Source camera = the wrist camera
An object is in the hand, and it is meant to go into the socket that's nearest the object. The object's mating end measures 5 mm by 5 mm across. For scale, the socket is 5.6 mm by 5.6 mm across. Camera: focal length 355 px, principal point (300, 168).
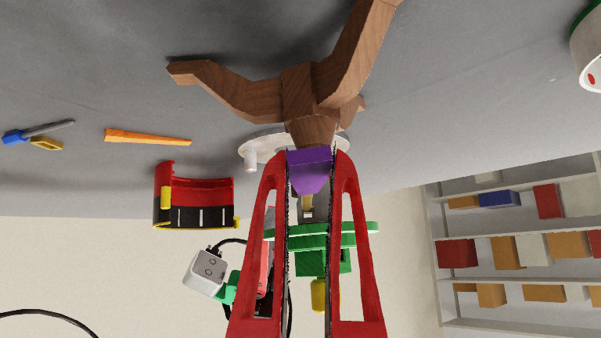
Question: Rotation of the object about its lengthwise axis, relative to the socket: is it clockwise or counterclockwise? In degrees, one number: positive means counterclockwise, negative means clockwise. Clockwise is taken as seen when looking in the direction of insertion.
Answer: 5.2
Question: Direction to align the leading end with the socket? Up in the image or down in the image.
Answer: down
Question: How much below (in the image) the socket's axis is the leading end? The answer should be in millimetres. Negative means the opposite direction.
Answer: -2.1
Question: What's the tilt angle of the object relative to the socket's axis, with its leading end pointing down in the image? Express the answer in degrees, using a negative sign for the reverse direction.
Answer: 6.5
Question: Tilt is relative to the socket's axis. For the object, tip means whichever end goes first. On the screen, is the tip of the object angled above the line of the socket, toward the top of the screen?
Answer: No
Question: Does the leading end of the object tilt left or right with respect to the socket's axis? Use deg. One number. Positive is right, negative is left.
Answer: -0.2
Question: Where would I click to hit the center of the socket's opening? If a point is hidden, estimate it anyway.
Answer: (308, 212)
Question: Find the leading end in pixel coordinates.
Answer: (306, 206)
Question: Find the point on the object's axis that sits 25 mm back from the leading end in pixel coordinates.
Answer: (306, 193)
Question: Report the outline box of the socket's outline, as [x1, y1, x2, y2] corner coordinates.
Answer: [303, 207, 313, 218]
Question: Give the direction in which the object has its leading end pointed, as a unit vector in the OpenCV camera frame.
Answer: [0.00, 0.34, 0.94]
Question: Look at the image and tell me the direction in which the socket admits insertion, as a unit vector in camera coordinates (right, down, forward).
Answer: [0.00, 0.23, 0.97]
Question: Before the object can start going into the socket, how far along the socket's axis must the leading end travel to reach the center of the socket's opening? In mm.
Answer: Unclear when looking along the axis: roughly 3 to 25 mm. A look from the side would help.
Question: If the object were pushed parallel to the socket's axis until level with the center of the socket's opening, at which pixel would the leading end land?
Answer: (305, 208)
